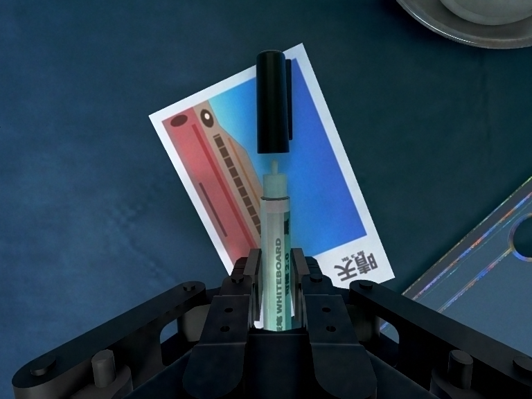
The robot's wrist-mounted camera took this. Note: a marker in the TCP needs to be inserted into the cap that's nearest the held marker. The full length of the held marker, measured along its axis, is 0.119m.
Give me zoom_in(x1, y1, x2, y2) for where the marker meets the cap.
zoom_in(220, 140, 320, 240)
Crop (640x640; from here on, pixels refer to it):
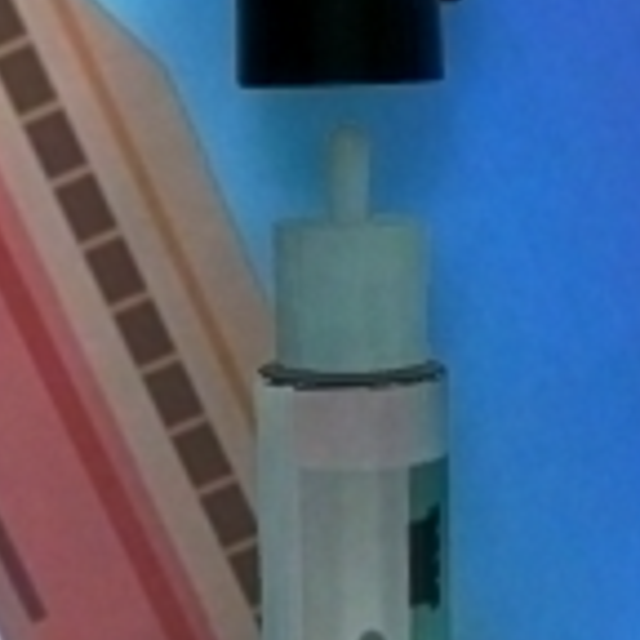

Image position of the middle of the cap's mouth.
[340, 84]

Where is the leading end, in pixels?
[347, 122]

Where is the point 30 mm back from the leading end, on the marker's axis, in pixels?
[354, 488]

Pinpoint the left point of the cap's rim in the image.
[252, 87]

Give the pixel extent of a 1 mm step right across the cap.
12.7

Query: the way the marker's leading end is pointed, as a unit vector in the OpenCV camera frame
[-0.02, -0.98, -0.18]

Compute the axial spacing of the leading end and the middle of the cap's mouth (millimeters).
3 mm

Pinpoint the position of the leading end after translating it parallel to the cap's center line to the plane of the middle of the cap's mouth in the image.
[346, 83]
